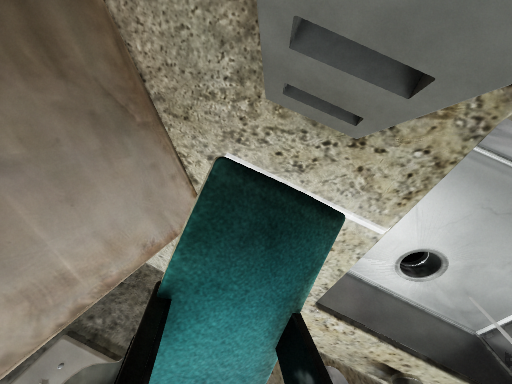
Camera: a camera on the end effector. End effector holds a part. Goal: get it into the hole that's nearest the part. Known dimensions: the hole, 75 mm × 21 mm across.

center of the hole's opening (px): (356, 61)
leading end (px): (287, 185)
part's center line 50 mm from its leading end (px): (246, 275)
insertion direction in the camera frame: [0.41, -0.89, -0.17]
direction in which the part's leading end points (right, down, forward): [0.41, -0.91, -0.07]
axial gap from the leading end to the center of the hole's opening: 72.0 mm
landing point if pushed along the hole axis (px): (366, 27)
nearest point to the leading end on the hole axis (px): (293, 186)

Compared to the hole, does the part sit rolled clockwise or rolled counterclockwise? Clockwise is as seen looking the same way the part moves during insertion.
clockwise

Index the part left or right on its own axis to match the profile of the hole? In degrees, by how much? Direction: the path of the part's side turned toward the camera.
left, 21.7°

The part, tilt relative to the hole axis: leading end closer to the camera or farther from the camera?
farther

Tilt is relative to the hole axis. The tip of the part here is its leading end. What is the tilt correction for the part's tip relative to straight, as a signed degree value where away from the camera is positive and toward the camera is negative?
-5.6°

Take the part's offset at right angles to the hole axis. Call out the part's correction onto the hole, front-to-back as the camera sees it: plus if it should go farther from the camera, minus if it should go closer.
+18.4 mm

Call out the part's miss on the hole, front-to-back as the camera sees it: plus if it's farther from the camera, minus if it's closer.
-18.4 mm

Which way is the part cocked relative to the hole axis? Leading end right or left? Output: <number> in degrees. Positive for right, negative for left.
-1.7

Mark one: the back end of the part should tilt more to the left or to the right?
left
